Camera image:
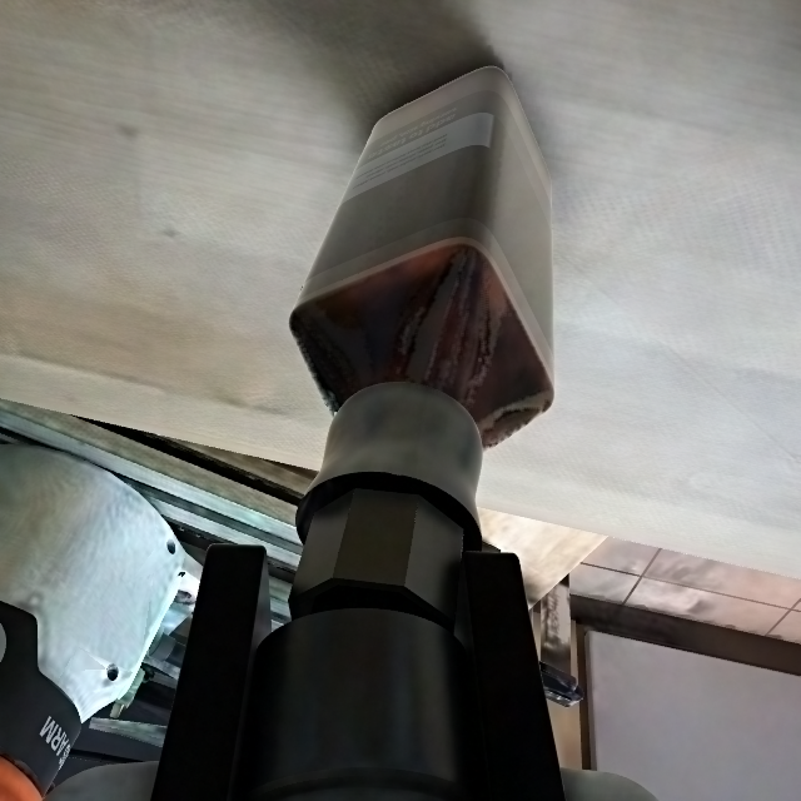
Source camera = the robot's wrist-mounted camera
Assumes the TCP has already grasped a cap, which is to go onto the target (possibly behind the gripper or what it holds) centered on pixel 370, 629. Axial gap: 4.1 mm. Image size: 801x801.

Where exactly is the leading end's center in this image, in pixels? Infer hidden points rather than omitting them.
(362, 668)

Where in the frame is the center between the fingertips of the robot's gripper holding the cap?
(365, 591)

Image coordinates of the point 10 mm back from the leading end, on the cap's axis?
(360, 750)

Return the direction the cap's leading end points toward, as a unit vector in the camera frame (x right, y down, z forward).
[-0.02, -0.66, 0.75]

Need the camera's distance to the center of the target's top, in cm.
9.7 cm

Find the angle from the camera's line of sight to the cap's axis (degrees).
62

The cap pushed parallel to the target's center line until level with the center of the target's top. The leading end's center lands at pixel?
(368, 638)

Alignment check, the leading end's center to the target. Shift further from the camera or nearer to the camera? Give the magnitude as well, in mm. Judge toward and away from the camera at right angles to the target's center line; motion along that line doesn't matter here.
2 mm nearer

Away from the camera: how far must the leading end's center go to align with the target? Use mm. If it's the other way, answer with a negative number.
-2

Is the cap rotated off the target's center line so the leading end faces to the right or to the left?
left

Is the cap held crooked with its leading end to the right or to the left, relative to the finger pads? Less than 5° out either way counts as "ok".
ok
